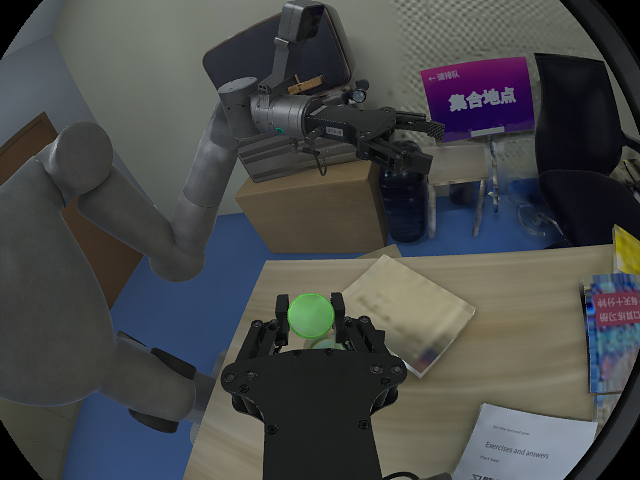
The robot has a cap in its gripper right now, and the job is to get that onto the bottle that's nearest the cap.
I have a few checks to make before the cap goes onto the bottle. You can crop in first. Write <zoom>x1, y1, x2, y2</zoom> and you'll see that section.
<zoom>260, 270, 370, 380</zoom>
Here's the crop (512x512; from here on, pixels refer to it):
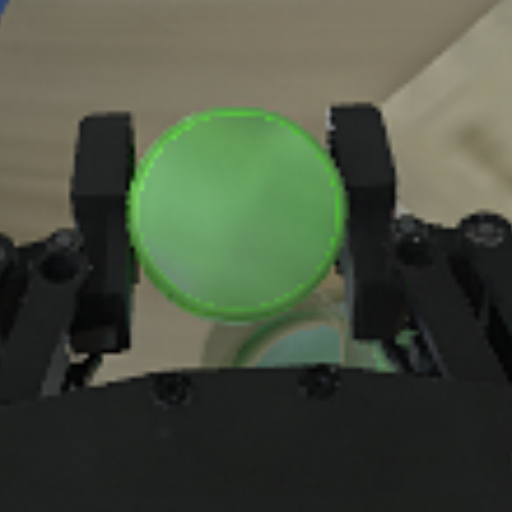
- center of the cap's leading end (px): (235,223)
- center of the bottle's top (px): (272,354)
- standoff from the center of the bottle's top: 17.4 mm
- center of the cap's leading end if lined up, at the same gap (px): (231,313)
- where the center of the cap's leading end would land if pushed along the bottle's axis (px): (274,270)
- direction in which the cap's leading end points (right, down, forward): [-0.03, 0.41, 0.91]
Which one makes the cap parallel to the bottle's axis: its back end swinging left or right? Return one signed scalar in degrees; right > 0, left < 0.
-20
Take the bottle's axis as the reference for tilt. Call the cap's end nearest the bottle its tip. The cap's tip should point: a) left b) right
b
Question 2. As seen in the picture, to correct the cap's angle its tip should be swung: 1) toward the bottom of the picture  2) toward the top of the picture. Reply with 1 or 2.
1
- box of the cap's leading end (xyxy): [133, 124, 337, 324]
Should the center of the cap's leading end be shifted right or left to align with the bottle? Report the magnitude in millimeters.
left, 0.2 mm
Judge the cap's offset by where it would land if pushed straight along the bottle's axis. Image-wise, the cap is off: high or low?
High
